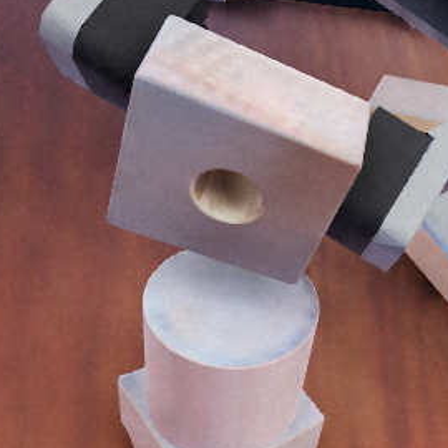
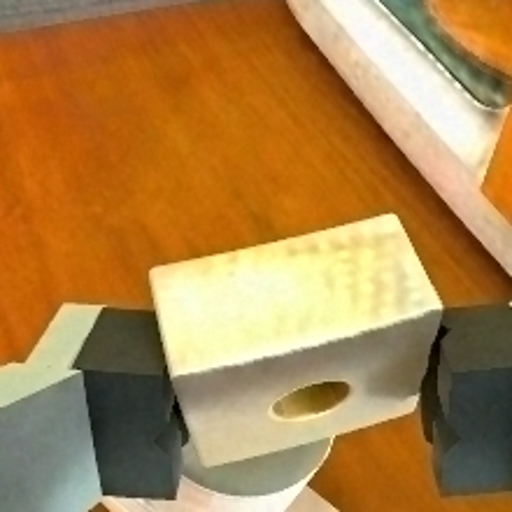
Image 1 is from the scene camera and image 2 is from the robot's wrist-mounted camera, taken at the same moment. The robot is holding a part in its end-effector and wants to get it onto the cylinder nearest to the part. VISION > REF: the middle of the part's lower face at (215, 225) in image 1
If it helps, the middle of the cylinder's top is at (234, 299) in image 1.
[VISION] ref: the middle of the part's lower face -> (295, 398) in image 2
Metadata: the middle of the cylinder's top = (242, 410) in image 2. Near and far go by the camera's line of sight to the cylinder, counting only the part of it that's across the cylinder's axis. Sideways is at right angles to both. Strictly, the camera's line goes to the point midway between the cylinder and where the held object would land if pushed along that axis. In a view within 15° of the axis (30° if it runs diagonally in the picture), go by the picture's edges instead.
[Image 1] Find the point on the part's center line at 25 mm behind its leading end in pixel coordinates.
(258, 110)
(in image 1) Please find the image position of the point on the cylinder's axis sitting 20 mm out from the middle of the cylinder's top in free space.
(243, 212)
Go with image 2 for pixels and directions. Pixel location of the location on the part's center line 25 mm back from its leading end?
(293, 308)
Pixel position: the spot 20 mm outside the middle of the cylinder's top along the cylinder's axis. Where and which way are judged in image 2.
(264, 355)
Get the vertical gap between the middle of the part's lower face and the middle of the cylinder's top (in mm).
12.5 mm
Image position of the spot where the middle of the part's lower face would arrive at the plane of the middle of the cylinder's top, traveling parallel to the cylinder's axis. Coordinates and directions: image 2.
(278, 428)
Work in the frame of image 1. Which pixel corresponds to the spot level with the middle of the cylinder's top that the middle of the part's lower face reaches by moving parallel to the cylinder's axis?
(212, 277)
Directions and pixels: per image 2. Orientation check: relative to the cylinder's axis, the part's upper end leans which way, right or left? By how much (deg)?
left, 12 degrees
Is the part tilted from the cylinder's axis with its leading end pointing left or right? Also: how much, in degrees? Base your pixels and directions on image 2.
right, 12 degrees
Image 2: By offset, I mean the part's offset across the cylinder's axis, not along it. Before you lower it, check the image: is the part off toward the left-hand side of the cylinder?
No
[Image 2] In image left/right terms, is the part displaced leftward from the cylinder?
No
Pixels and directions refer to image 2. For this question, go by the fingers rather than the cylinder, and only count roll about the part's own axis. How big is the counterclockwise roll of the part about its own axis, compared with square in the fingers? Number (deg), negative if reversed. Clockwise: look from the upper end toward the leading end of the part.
16
